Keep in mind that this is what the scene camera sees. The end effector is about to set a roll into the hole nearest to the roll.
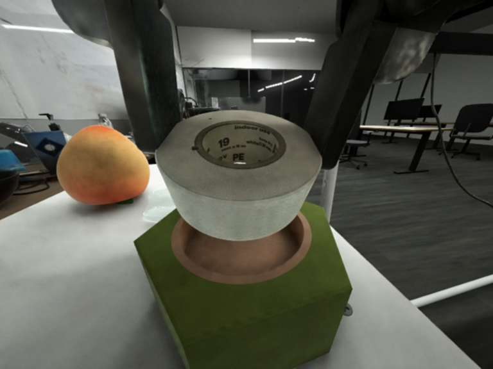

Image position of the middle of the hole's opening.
(242, 221)
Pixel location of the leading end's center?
(239, 181)
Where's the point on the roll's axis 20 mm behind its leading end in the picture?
(241, 139)
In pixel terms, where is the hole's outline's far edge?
(240, 194)
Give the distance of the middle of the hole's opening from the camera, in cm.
7.8 cm
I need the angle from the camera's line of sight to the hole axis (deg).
54°
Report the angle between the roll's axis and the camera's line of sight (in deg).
45°
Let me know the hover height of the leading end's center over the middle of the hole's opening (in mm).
20.9 mm
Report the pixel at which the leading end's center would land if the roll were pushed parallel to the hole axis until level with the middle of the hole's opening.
(241, 220)
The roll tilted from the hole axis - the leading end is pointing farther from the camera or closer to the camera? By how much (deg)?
farther, 23°
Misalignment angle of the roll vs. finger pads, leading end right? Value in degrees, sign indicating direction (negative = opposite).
4
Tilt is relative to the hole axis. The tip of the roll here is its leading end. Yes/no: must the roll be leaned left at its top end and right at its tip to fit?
yes
